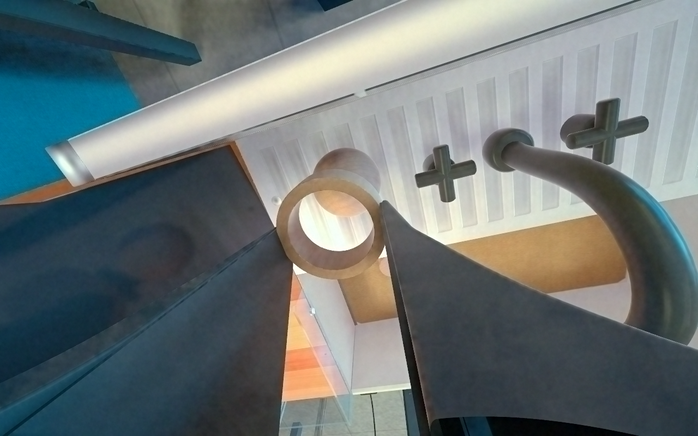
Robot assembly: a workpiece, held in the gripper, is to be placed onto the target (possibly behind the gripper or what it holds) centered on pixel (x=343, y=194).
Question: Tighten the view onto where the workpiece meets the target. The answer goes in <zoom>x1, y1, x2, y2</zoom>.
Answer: <zoom>250, 170, 400, 320</zoom>
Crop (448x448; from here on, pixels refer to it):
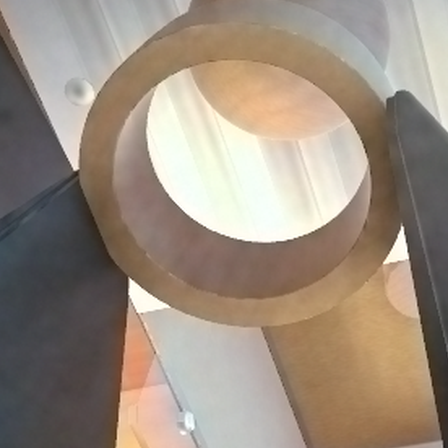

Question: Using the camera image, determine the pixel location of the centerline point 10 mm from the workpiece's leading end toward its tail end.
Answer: (247,169)

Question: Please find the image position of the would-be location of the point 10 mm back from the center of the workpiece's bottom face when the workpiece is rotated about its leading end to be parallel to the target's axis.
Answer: (248,173)

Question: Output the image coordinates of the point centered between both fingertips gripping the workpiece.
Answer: (239,153)

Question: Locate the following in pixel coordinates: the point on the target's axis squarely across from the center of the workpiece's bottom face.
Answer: (258,138)

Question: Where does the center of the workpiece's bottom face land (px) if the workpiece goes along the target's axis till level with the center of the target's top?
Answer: (276,75)

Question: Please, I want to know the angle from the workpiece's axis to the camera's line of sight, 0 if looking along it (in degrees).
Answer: 23

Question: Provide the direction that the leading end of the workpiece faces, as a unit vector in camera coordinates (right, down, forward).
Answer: [0.09, -0.36, 0.93]

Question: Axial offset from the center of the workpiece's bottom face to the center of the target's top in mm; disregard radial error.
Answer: 28.5 mm

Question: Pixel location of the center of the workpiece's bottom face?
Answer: (257,141)

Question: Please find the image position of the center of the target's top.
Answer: (277,72)

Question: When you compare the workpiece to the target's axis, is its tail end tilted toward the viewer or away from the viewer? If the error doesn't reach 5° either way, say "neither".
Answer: neither
